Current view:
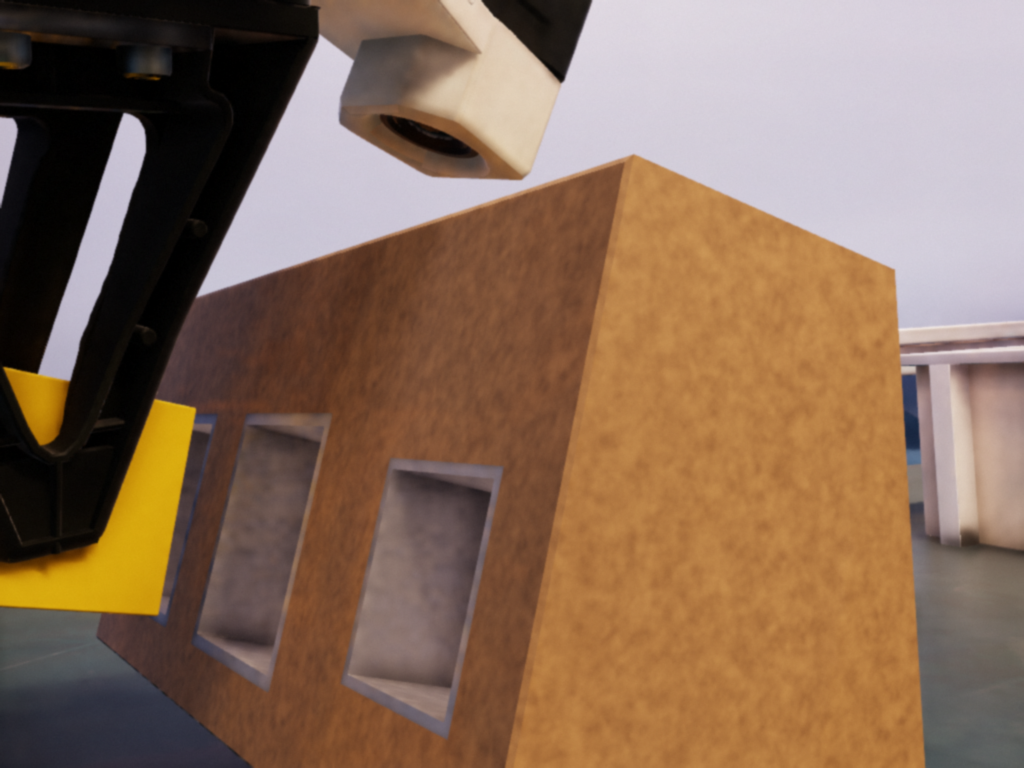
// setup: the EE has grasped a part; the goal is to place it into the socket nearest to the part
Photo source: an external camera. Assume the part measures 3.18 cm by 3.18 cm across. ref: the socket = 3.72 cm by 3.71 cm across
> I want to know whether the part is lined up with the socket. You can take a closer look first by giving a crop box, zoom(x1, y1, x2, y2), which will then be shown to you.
zoom(0, 258, 510, 768)
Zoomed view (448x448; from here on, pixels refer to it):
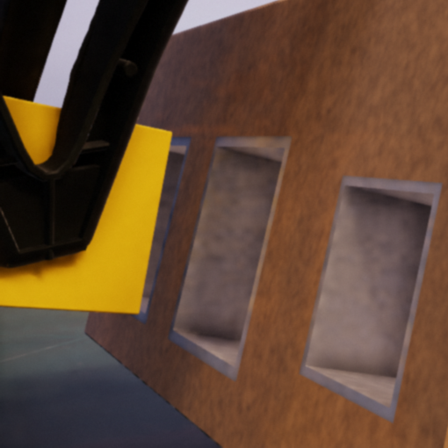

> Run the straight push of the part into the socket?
Not yet. Tilt the part's rear end 3° toward the top of the picture and 17° to the far side, pivoting on its leading end. Move the part 10 mm to the near side. Then guide it straight in.

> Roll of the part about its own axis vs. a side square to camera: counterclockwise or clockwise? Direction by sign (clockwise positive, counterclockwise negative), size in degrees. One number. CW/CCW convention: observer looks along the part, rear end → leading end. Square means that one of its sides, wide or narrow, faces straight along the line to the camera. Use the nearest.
1

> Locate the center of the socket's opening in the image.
(225, 245)

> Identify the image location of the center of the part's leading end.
(109, 214)

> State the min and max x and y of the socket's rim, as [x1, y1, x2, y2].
[172, 146, 285, 367]

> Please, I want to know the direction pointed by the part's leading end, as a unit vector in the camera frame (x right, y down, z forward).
[0.66, 0.20, 0.72]

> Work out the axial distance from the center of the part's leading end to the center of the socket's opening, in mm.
19 mm

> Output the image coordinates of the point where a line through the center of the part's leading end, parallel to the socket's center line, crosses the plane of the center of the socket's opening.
(209, 234)
